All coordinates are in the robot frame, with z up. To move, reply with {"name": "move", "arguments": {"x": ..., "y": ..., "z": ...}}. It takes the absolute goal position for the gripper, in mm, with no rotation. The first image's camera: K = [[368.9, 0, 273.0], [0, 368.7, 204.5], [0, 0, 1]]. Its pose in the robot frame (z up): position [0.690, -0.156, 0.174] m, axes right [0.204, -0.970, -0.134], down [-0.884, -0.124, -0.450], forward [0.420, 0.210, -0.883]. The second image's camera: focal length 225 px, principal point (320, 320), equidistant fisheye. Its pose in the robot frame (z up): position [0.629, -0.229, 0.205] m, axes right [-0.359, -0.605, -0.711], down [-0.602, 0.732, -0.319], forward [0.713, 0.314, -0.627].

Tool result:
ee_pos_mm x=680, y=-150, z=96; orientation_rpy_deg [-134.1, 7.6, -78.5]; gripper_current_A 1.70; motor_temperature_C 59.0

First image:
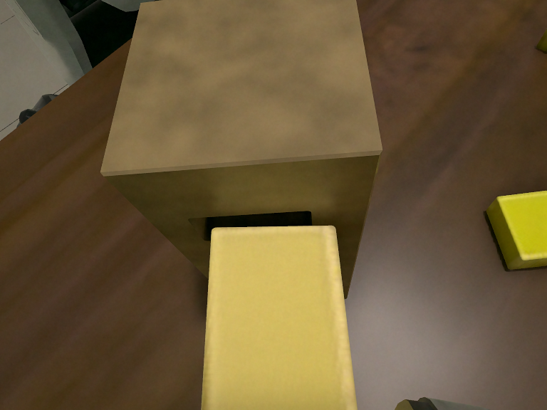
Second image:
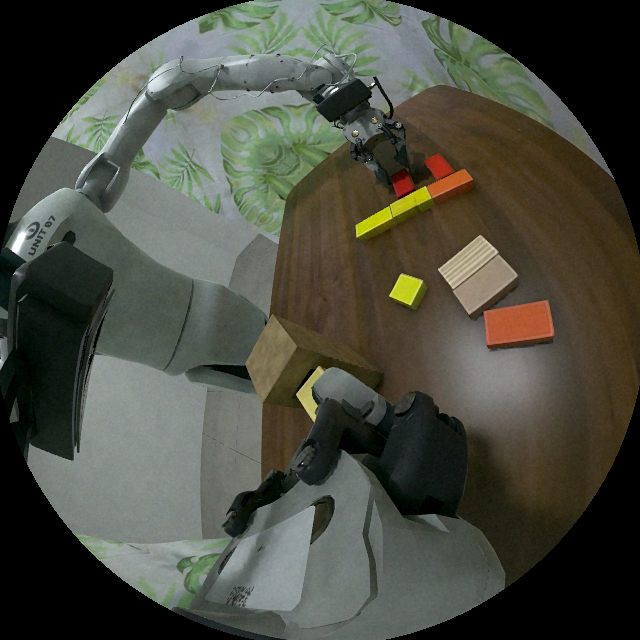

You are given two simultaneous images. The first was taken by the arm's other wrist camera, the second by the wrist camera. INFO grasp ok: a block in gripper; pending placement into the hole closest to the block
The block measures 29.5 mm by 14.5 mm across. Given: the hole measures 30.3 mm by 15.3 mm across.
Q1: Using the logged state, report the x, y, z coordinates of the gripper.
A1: x=680, y=-150, z=96
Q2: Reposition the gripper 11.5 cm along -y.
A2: {"name": "move", "arguments": {"x": 680, "y": -265, "z": 96}}
